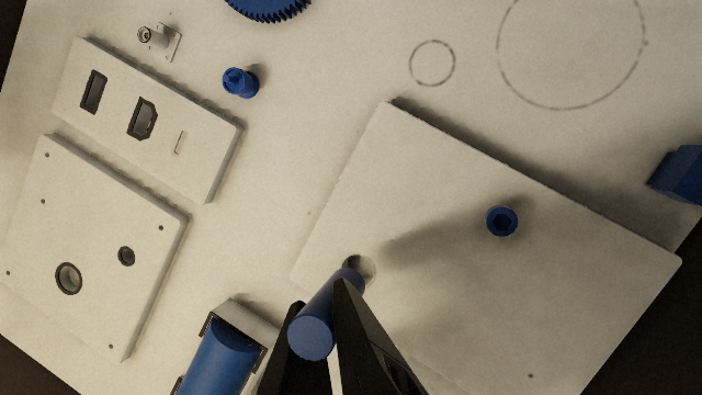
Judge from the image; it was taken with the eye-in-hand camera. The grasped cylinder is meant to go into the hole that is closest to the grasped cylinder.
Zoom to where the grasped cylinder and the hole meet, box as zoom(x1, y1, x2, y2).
zoom(280, 220, 430, 370)
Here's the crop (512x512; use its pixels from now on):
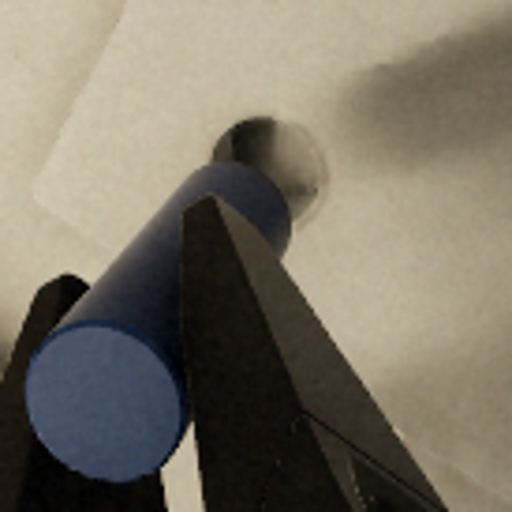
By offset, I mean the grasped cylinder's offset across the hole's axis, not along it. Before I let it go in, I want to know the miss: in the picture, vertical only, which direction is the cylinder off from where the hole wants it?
Up
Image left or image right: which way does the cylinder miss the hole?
Image right
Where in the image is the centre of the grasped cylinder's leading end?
(231, 220)
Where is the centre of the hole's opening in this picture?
(264, 172)
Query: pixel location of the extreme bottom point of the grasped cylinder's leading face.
(232, 280)
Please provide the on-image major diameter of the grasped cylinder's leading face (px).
126 px
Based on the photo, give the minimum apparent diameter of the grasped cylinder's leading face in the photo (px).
114 px
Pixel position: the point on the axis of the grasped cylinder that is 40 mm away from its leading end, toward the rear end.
(133, 360)
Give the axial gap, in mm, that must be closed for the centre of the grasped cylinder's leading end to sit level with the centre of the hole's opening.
28.6 mm
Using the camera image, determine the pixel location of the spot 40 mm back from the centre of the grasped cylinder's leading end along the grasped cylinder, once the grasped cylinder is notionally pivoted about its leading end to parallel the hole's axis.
(137, 356)
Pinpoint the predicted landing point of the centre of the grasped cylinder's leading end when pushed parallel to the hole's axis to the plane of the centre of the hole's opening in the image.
(276, 156)
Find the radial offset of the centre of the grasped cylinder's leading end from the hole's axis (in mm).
3.3 mm
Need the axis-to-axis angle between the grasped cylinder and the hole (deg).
1 degree
